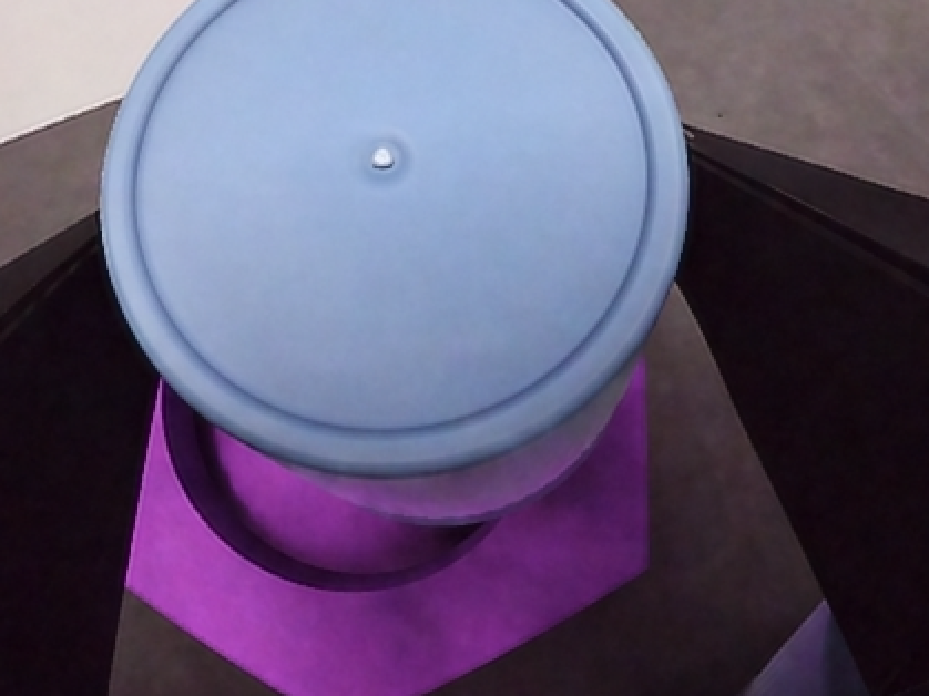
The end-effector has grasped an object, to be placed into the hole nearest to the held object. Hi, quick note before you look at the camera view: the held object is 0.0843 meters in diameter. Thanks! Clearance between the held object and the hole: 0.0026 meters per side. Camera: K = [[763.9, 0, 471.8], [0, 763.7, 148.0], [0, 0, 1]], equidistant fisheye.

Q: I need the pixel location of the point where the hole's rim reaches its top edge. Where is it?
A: (349, 216)
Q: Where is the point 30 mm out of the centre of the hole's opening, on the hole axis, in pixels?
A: (317, 399)
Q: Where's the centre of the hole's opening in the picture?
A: (342, 403)
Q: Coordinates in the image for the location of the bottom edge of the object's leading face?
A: (439, 525)
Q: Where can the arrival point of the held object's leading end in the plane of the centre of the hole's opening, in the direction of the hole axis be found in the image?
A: (441, 340)
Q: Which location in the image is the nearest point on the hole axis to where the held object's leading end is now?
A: (340, 402)
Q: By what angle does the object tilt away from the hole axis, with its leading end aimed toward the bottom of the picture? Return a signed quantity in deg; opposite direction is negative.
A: 2.7
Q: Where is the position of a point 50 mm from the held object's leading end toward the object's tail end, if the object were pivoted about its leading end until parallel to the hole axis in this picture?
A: (430, 307)
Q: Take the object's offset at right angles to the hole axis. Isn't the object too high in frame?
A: Yes
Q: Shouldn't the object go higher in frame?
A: No
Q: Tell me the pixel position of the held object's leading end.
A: (440, 338)
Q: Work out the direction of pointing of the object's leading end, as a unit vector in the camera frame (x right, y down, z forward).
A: [0.01, 0.39, 0.92]
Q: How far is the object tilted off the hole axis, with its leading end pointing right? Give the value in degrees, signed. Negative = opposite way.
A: 1.1
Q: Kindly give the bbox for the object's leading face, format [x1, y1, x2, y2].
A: [259, 165, 626, 525]
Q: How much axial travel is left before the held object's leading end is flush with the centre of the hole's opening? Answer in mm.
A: Can't tell exactly from nearly end-on: probably 0 to 13 mm. A side view would help.
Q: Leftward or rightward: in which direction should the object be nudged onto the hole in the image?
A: Leftward
